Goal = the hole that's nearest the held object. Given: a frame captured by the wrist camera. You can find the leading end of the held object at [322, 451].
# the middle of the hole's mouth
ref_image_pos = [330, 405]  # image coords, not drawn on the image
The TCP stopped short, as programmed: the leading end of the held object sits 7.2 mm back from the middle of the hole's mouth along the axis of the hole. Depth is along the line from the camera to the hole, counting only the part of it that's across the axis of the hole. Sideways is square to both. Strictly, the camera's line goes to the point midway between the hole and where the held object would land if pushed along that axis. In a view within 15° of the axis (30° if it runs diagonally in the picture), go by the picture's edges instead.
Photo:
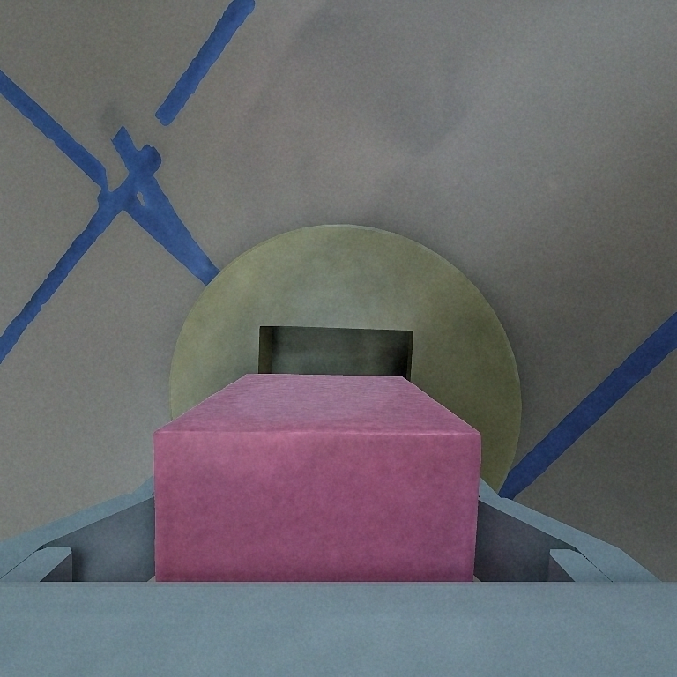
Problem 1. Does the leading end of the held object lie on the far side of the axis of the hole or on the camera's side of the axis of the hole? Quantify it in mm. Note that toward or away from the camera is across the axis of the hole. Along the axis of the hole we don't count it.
far side, 15.1 mm
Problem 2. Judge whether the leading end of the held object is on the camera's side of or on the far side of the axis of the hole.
far side
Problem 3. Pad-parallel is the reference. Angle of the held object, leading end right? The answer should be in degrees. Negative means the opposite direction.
0
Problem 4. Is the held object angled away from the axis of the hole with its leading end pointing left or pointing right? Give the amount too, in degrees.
left, 9 degrees
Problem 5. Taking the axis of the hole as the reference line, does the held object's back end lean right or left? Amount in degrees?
right, 9 degrees
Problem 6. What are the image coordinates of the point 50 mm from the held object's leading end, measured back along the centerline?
[317, 555]
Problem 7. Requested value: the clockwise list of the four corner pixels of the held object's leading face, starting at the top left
[245, 372], [402, 375], [396, 526], [243, 526]
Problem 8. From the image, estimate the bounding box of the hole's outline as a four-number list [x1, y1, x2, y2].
[255, 324, 413, 488]
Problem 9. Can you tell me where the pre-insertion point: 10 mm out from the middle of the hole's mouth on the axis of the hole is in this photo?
[326, 412]
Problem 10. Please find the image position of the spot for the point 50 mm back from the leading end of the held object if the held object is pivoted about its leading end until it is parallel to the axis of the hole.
[277, 553]
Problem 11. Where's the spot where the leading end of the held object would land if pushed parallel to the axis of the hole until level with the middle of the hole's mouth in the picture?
[325, 443]
